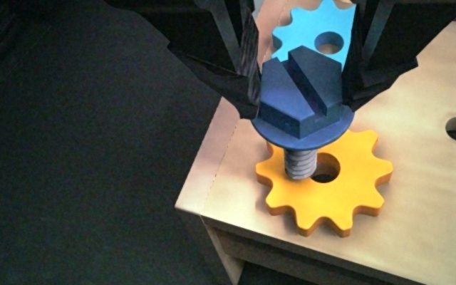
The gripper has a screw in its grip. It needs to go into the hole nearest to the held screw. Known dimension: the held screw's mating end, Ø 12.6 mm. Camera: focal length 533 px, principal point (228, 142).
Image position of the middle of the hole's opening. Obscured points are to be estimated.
(323, 167)
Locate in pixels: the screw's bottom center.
(298, 168)
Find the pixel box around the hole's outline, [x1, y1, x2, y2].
[305, 152, 340, 183]
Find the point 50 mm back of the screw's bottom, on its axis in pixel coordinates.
(299, 98)
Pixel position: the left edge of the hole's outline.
(305, 167)
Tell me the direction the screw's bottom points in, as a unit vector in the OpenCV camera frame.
[0.12, 0.48, 0.87]
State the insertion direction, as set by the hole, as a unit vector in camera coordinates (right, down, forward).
[0.13, 0.48, 0.87]
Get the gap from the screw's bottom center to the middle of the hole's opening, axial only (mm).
1.8 mm
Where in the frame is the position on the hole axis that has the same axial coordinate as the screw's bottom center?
(323, 165)
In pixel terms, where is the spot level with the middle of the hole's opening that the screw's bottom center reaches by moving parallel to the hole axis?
(299, 170)
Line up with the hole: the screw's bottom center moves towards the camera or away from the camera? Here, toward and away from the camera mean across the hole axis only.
away
